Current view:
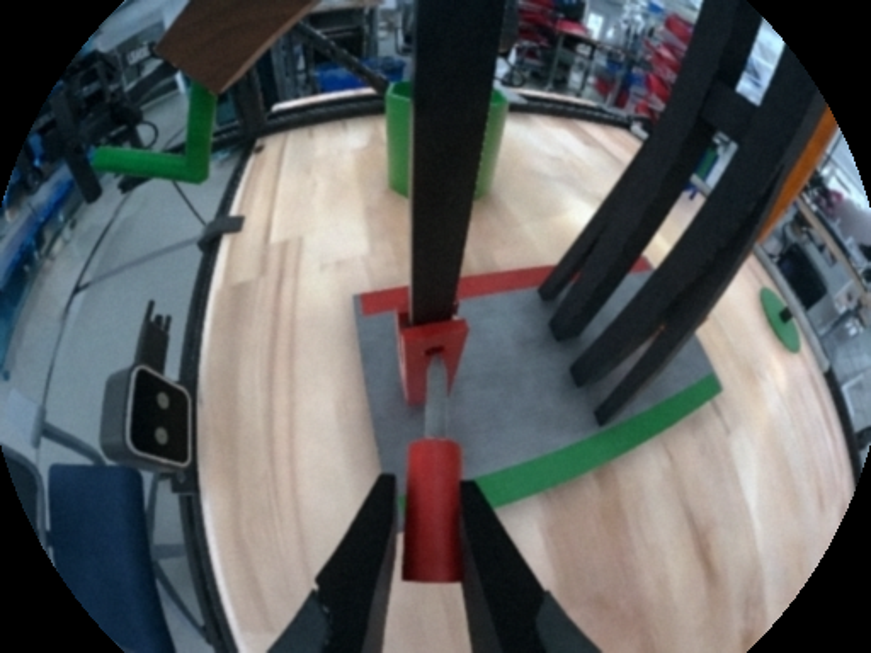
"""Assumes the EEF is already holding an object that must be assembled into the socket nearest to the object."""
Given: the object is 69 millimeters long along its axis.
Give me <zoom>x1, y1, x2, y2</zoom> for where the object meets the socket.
<zoom>360, 300, 540, 480</zoom>
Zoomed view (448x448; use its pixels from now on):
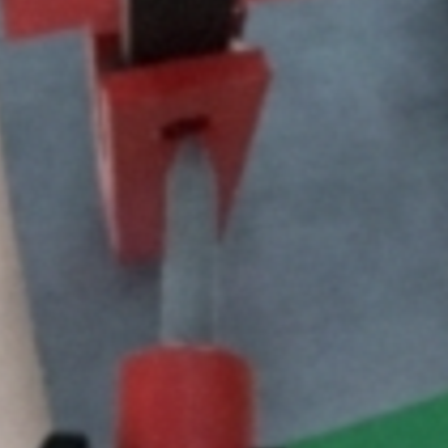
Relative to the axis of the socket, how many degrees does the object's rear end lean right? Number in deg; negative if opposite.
-13
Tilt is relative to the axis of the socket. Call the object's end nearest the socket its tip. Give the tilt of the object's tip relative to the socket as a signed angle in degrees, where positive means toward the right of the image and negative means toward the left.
+13°
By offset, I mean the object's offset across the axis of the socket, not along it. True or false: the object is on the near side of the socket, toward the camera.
True
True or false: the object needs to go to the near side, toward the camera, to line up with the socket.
False
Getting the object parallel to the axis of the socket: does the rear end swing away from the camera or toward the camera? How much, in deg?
away, 16°
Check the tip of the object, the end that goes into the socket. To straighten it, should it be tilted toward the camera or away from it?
Toward the camera
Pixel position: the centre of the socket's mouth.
(186, 132)
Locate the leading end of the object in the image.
(192, 140)
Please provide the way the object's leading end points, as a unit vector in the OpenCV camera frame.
[0.02, -0.70, 0.71]
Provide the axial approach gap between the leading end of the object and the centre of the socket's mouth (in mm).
3.9 mm
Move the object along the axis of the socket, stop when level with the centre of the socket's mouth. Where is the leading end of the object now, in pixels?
(185, 115)
